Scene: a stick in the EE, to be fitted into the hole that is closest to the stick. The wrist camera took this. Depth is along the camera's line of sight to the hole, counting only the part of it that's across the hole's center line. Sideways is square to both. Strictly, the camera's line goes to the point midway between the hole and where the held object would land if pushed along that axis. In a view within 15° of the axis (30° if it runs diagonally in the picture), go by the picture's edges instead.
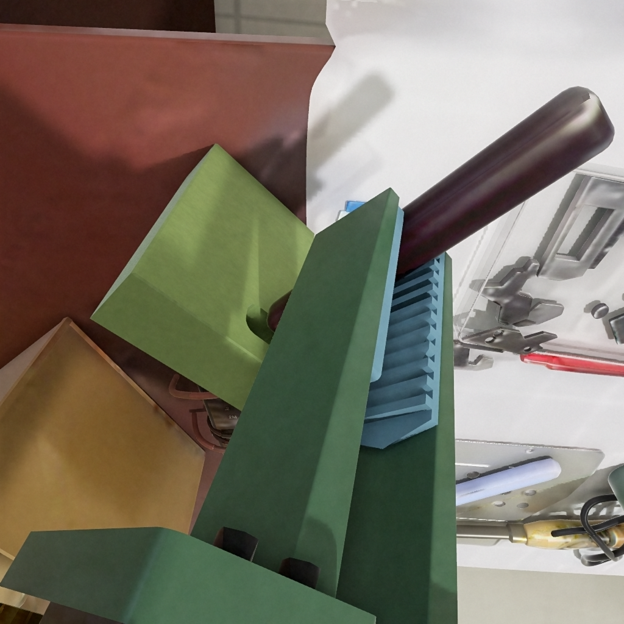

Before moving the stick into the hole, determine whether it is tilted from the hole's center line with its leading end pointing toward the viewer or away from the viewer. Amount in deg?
1 degree away

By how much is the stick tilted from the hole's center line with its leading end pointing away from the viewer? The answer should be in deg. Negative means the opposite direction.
+1

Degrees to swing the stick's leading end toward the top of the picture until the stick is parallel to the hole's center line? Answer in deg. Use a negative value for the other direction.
-2

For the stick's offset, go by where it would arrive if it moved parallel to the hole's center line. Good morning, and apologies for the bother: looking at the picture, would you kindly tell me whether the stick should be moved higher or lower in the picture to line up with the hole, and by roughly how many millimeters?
Higher, by 3 mm

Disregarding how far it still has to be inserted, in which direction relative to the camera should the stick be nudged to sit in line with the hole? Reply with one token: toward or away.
toward
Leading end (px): (278, 328)
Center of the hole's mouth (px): (266, 326)
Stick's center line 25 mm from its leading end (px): (346, 282)
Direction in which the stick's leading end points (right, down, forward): [-0.73, 0.49, 0.48]

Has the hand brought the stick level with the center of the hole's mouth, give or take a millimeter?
Yes
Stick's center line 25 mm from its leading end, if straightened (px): (344, 279)
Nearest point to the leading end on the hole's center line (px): (267, 325)
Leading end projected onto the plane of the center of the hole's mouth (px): (277, 329)
